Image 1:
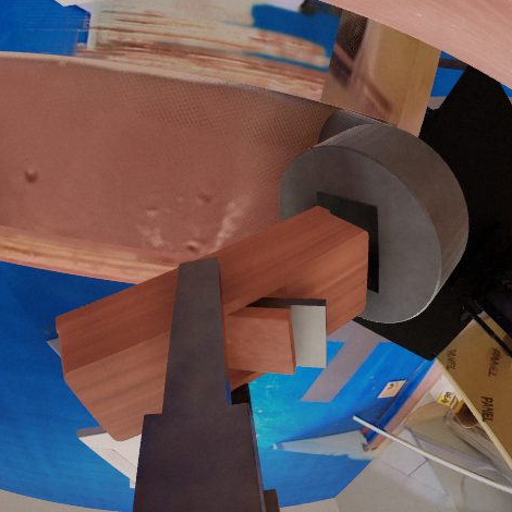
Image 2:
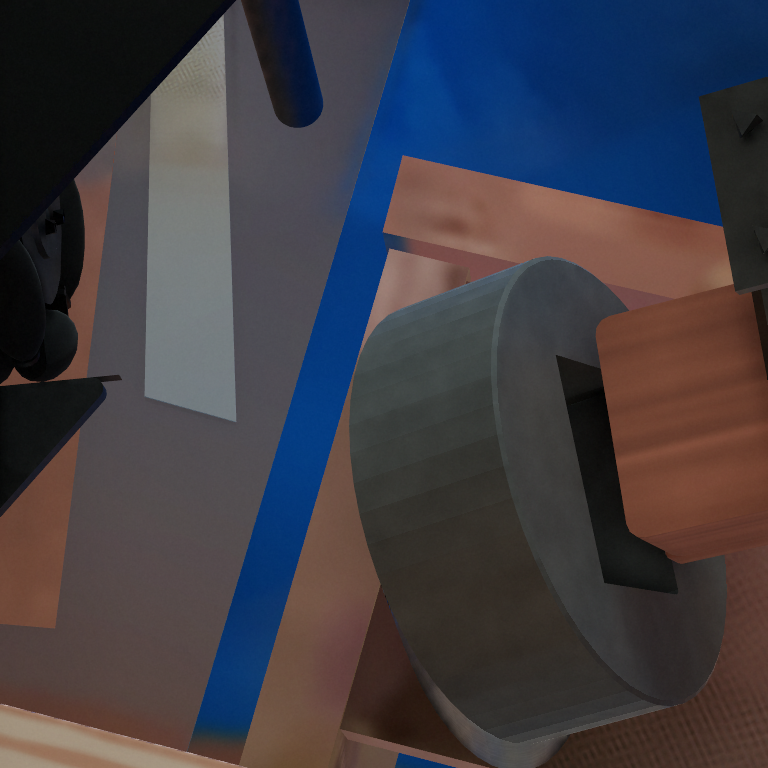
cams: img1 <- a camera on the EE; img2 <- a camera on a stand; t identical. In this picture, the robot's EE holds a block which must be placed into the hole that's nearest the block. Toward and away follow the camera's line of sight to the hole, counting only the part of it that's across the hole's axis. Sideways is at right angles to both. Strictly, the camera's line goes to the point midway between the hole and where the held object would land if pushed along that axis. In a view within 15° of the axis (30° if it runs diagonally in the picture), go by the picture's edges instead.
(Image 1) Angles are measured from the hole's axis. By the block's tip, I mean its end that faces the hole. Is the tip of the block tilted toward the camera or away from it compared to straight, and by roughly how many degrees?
Toward the camera, 4°
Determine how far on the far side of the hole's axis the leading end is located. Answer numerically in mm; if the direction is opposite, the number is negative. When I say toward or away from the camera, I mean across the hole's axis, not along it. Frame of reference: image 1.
+3
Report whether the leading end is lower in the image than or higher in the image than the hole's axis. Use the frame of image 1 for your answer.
Lower
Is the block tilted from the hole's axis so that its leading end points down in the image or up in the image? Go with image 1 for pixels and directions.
Down
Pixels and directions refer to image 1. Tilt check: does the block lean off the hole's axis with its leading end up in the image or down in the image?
Down
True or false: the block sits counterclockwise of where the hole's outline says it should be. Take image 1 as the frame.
False.
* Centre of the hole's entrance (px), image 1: (348, 243)
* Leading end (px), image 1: (342, 258)
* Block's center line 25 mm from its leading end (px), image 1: (294, 285)
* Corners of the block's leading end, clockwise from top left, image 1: (318, 204), (368, 228), (365, 310), (322, 280)
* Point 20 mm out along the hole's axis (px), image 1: (317, 268)
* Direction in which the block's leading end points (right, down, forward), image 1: [0.87, -0.34, 0.36]
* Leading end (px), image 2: (636, 444)
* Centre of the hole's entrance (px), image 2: (618, 476)
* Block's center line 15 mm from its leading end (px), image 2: (716, 425)
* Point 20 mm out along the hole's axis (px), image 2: (718, 444)
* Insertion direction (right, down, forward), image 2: [-0.83, 0.30, 0.48]
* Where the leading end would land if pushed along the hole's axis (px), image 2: (612, 452)
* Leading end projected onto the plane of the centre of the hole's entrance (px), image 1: (349, 252)
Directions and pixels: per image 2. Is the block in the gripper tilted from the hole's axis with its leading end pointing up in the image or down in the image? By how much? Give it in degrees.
Up, 5°
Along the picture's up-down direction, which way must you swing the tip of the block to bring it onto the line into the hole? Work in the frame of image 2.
Downward
